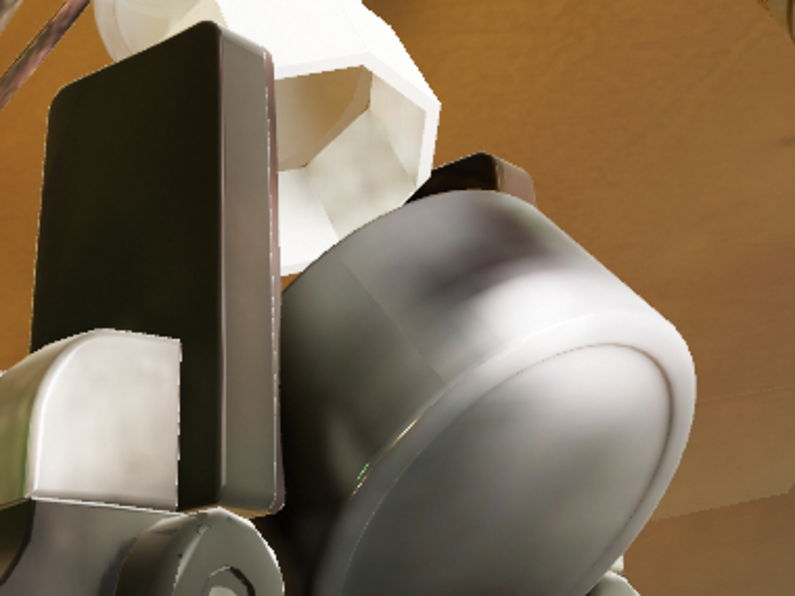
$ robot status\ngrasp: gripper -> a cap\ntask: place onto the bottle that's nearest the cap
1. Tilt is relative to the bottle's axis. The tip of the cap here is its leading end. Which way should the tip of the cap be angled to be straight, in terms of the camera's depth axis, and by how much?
Toward the camera, 2°
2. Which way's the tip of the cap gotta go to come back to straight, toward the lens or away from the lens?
Toward
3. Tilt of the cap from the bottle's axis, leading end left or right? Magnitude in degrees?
Left, 12°
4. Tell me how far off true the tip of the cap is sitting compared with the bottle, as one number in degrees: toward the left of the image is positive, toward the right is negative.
12°
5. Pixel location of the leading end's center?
[393, 364]
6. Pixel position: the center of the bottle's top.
[302, 174]
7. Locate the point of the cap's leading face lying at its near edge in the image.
[328, 233]
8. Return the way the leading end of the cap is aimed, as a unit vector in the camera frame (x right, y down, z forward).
[-0.49, -0.43, 0.76]
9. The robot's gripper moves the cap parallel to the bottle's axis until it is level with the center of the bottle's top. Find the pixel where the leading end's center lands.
[302, 173]
